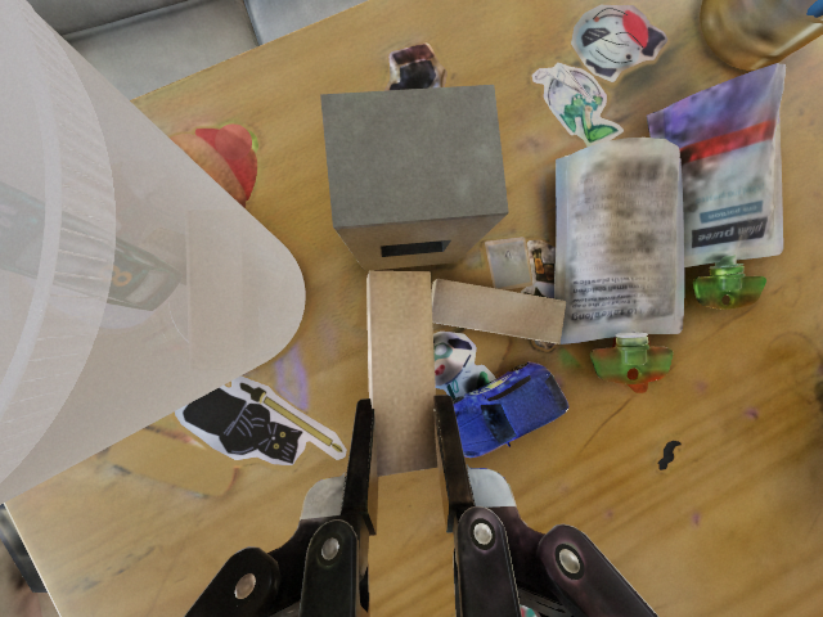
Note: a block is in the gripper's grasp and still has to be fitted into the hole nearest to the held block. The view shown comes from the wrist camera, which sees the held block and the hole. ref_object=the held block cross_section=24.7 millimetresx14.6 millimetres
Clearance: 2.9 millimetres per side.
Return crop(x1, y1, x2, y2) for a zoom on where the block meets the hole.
crop(150, 110, 540, 500)
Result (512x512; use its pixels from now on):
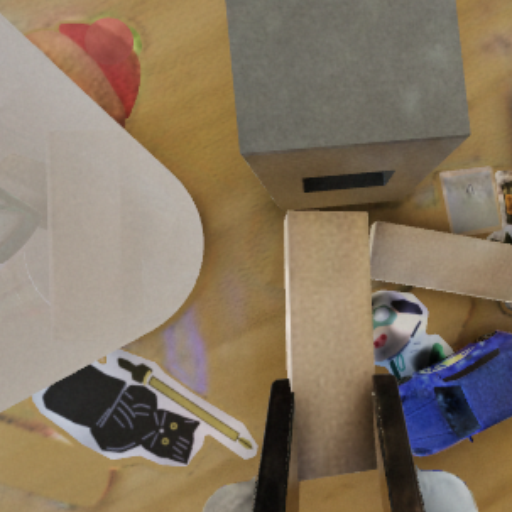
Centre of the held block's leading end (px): (324, 215)
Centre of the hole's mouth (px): (346, 182)
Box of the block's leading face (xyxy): [283, 209, 368, 221]
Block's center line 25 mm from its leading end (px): (327, 294)
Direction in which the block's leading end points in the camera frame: [-0.04, -1.00, 0.09]
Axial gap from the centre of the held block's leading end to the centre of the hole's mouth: 12.1 mm
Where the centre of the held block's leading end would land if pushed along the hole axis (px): (320, 178)
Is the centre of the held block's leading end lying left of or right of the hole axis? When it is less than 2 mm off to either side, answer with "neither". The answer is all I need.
Left
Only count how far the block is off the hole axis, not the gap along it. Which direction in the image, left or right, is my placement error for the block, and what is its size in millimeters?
Left, 8.3 mm
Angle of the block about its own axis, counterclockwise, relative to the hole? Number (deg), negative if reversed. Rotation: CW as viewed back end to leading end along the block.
-10
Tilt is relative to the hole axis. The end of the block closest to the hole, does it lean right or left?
It leans right.
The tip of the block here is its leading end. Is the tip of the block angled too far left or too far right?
Too far right
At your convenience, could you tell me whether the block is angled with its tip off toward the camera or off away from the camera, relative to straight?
Away
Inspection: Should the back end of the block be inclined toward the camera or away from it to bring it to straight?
The back end should be inclined 4° away from the camera.
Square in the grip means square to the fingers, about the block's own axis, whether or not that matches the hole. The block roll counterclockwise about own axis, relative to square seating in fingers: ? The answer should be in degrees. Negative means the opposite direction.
-12
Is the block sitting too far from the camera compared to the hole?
No
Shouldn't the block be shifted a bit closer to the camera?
No
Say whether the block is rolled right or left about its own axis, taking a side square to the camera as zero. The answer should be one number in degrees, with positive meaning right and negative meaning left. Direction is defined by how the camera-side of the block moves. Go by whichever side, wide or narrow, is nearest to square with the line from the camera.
10
